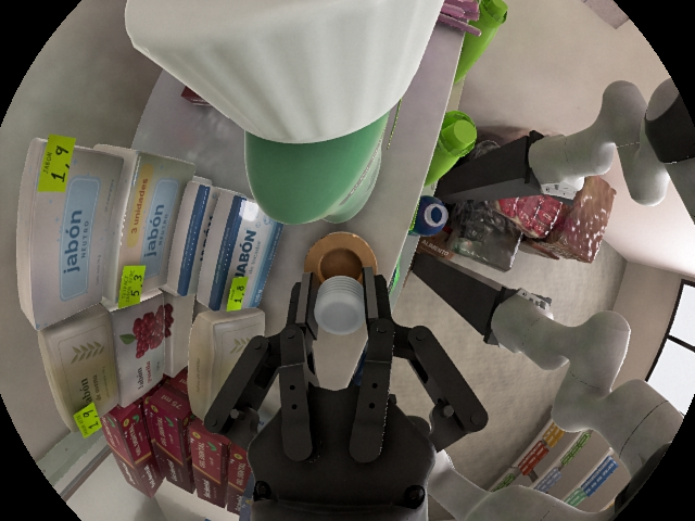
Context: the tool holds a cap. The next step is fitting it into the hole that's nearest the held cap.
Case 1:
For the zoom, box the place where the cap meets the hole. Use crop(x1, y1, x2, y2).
crop(290, 210, 420, 340)
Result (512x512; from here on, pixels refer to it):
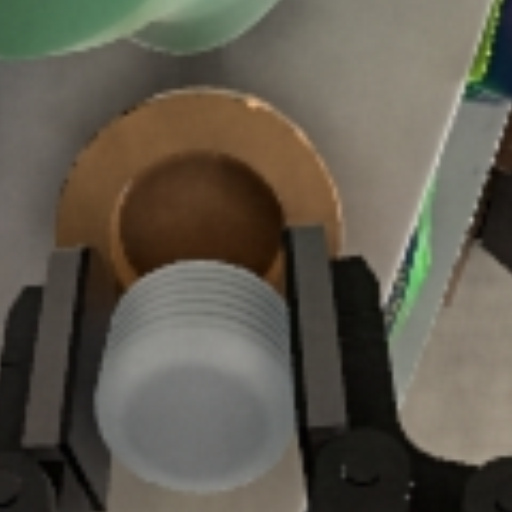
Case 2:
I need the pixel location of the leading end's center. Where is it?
(202, 342)
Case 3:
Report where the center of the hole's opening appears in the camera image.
(197, 238)
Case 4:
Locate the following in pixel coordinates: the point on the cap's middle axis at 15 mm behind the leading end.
(196, 394)
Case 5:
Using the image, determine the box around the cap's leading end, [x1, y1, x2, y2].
[110, 259, 296, 418]
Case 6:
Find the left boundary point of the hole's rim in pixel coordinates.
(108, 238)
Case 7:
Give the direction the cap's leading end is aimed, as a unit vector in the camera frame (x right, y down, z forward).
[0.04, -0.39, 0.92]
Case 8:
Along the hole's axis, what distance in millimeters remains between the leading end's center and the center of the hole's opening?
Hard to tell when looking along the axis: roughly 7 to 26 mm. A look from the side would settle it.
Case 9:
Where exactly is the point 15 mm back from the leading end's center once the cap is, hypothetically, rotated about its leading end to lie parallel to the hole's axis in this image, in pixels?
(198, 372)
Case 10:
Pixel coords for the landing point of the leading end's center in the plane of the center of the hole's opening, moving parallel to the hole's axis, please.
(206, 314)
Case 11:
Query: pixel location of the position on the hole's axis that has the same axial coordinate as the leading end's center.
(193, 259)
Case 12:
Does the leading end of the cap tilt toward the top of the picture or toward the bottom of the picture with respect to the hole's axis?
Up
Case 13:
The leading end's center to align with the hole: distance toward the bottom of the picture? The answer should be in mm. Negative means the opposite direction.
-13.7
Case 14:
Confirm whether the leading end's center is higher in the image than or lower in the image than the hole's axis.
Lower
